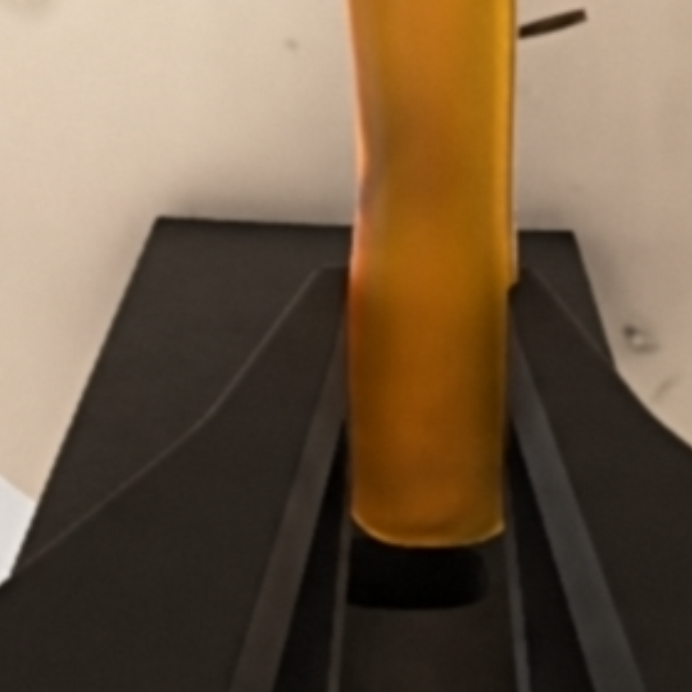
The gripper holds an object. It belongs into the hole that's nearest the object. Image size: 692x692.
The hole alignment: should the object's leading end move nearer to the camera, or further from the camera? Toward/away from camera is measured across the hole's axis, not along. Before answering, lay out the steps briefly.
Leading end at [432, 529], hole at [400, 572]
Gap along the axis ≈ 8.6 mm
Pushed straight in, it lands at [428, 585]
Its miss has a component of 11.5 px nearer to the camera
Scale that way ≈ 6.02 px/mm
Offset = 11.5 / 6.02 = 1.9 mm
So: Further
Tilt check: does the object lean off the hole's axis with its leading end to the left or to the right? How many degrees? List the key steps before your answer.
Leading end at [432, 529]
50 mm back along its center line: [429, 90]
If it were straight, that would be at [460, 89]
The difference has a component of 30.5 px to the left
At about 11.48 px/mm, that's 30.5 / 11.48 = 2.7 mm
Its tail end leans asin(2.7 / 50) = 3° that way, so its leading end points to the right
So: 3° right
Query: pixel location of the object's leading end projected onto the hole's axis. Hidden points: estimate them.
[403, 516]
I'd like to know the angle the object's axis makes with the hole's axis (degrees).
3
